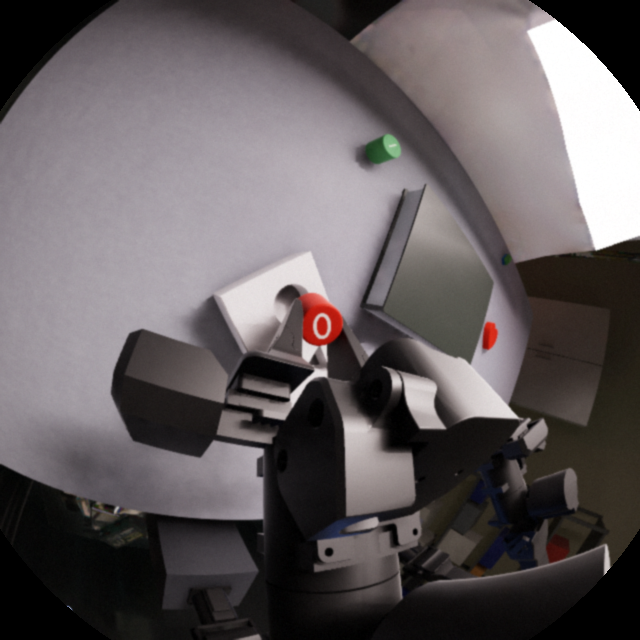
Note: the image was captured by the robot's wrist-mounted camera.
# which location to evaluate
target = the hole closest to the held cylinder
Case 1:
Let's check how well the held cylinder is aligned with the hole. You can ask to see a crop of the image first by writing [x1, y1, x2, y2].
[240, 260, 340, 360]
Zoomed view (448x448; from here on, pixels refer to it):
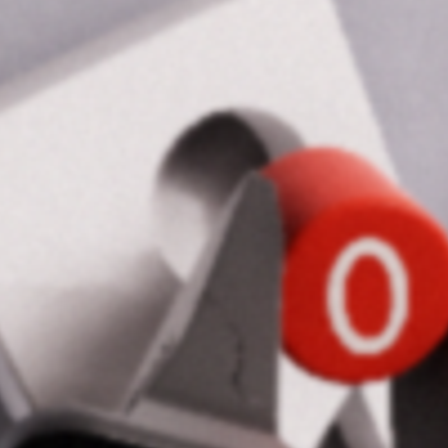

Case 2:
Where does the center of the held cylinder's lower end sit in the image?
(314, 230)

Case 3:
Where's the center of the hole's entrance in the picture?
(239, 202)

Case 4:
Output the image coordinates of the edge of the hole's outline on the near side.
(153, 181)

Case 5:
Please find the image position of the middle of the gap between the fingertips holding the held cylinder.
(327, 227)

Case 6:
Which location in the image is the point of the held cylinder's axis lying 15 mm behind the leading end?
(341, 263)

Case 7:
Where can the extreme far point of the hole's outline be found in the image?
(318, 222)

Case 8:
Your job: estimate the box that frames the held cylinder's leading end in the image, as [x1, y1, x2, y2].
[228, 144, 398, 312]

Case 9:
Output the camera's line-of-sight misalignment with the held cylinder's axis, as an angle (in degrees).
24.7

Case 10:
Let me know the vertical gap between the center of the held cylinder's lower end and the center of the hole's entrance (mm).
14

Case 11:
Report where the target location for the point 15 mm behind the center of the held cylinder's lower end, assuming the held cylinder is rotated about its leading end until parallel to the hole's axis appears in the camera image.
(365, 243)

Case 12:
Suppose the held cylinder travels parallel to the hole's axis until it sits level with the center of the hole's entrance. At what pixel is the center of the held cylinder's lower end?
(273, 220)

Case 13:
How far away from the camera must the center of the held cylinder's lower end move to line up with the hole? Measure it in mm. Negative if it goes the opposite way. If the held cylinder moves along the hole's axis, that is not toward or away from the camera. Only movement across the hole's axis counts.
-7

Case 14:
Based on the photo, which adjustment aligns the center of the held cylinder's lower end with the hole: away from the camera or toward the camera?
Toward

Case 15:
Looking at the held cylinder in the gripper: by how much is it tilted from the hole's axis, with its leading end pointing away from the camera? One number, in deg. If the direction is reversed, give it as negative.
11.4

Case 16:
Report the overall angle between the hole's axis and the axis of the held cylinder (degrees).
18.4
